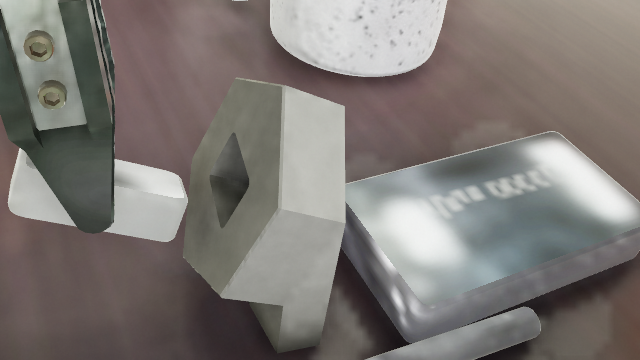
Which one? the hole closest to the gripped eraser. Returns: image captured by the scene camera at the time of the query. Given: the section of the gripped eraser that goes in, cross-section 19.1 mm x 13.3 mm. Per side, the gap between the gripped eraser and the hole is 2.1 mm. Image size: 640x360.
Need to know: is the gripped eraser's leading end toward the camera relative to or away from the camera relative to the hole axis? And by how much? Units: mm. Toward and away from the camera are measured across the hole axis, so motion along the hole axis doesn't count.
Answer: away, 9.5 mm

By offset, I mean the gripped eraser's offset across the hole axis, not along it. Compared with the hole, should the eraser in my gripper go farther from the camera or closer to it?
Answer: It should go closer to the camera.

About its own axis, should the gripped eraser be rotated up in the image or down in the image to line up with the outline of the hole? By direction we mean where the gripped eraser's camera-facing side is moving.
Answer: down

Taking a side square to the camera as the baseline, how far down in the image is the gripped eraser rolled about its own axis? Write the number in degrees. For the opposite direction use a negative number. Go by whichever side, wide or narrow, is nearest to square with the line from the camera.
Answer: 27

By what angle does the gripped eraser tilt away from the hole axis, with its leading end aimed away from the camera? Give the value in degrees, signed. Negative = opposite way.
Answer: -4

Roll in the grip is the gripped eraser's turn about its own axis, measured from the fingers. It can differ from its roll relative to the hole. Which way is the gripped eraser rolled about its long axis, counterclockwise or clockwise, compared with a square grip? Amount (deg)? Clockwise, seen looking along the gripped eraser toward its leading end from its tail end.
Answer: counterclockwise, 6°

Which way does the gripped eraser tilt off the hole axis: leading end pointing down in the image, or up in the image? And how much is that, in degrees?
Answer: 0°

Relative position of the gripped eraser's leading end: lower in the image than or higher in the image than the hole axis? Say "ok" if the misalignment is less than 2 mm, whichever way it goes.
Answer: lower

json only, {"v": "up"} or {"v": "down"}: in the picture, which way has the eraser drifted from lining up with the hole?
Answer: {"v": "down"}
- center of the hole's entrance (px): (227, 179)
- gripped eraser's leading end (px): (178, 207)
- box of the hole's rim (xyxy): [208, 129, 250, 231]
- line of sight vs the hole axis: 67°
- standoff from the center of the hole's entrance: 8.2 mm
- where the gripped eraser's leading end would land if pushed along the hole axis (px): (206, 213)
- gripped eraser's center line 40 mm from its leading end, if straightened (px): (23, 176)
